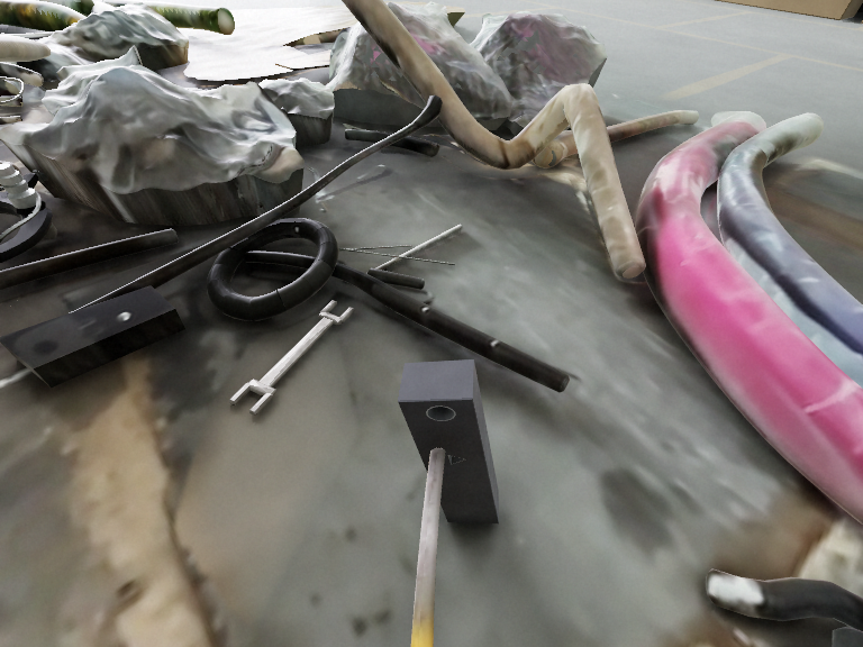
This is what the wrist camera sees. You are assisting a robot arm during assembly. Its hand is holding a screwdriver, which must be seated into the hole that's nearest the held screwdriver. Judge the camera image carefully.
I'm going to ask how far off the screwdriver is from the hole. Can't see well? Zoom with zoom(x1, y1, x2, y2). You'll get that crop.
zoom(390, 380, 530, 520)
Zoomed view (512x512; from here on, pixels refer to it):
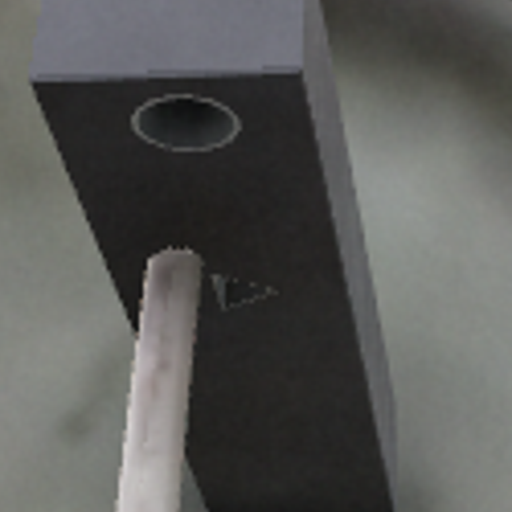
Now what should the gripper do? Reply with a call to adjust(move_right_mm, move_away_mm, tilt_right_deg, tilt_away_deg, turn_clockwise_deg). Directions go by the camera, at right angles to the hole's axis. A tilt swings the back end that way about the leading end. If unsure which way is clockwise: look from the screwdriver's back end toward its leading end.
adjust(-0.2, -9.6, 0, -3, 0)
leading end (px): [176, 253]
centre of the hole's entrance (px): [185, 124]
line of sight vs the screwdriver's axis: 64 degrees
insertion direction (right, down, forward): [0.10, -0.69, 0.71]
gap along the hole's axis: 7.5 mm
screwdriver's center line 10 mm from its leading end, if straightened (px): [166, 358]
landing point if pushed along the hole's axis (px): [182, 181]
